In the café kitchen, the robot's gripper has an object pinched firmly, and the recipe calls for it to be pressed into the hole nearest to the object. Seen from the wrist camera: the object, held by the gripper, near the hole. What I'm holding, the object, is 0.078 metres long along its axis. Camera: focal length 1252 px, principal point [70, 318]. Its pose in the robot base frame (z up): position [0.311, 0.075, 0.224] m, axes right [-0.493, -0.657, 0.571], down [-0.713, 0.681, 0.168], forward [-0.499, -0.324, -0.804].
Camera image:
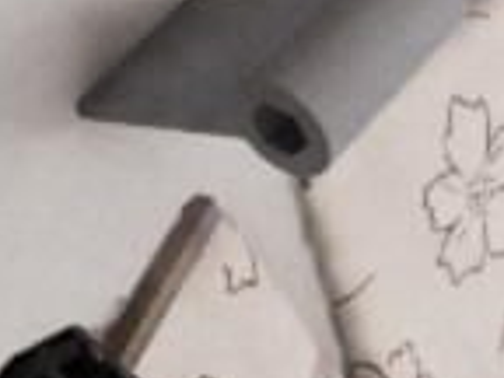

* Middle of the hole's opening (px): [278, 129]
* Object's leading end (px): [205, 205]
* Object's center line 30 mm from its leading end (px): [126, 340]
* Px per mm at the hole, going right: 5.9
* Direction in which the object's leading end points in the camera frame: [0.45, -0.73, 0.52]
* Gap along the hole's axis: 20.5 mm
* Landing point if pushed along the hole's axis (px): [281, 125]

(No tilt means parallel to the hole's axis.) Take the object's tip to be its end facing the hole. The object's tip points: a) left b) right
a

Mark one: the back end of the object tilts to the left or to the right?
right

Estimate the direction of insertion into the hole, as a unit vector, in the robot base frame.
[0.00, -1.00, 0.00]

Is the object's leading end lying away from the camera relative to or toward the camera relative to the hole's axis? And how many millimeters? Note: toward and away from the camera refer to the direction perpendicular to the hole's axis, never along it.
Toward, 1.7 mm

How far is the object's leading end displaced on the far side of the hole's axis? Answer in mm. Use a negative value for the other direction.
-1.7

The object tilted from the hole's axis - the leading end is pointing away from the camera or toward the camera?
Away

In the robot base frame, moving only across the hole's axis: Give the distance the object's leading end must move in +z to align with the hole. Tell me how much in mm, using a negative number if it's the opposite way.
-1.3

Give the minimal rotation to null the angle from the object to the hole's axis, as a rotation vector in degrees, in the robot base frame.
[-16, 0, -2]
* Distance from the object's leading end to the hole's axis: 1.7 mm
